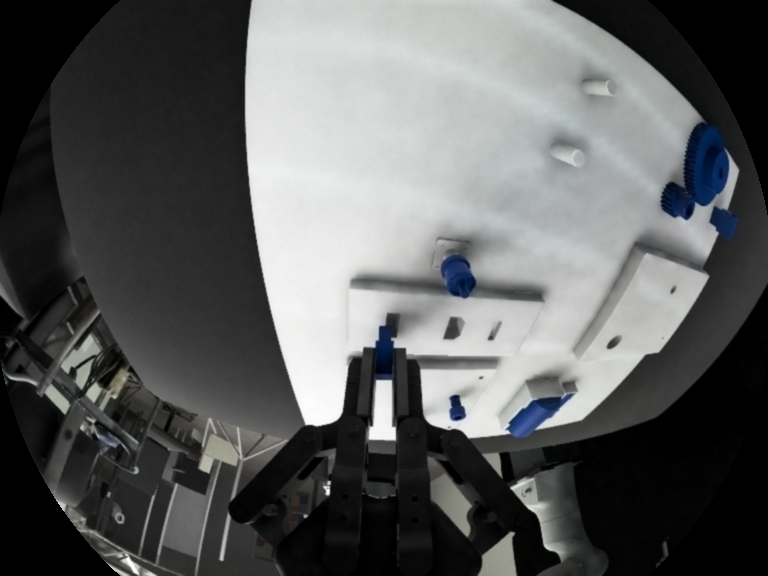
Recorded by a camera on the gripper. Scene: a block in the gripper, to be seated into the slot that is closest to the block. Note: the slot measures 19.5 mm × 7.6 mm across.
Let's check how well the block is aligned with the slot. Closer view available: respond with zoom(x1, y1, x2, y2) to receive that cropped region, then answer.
zoom(320, 260, 430, 370)
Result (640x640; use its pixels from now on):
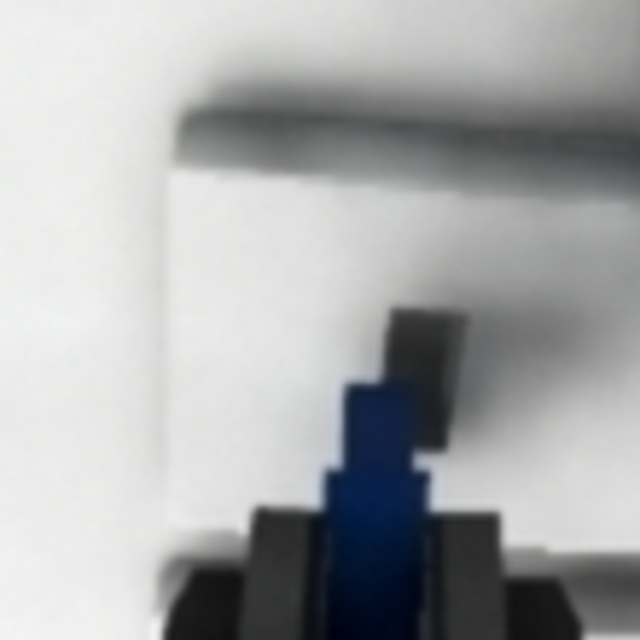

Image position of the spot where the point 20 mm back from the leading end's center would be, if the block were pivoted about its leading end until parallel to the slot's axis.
(379, 592)

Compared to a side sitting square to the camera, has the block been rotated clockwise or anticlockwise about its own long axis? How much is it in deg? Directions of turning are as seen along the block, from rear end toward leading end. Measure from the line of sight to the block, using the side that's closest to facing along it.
anticlockwise, 1°

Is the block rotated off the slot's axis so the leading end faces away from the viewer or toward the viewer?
toward

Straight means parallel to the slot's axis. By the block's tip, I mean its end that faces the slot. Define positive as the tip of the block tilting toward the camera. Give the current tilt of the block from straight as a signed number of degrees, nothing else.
15

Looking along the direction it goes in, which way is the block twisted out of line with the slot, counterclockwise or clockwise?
It's twisted 5° counterclockwise out of line.

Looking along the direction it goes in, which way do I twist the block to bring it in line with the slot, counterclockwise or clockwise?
Twist it 5° clockwise.

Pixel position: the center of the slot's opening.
(419, 384)

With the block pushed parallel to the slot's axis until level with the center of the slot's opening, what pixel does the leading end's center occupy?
(380, 401)

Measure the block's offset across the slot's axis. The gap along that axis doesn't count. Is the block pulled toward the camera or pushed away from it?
pushed

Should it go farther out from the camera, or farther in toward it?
Farther in toward the camera, 2 mm.

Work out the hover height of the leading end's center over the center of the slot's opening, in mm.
4 mm

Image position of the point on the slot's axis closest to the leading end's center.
(420, 412)

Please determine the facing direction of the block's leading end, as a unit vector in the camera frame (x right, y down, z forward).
[0.03, -0.78, 0.62]

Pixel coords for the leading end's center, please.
(380, 429)

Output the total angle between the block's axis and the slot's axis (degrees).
15°
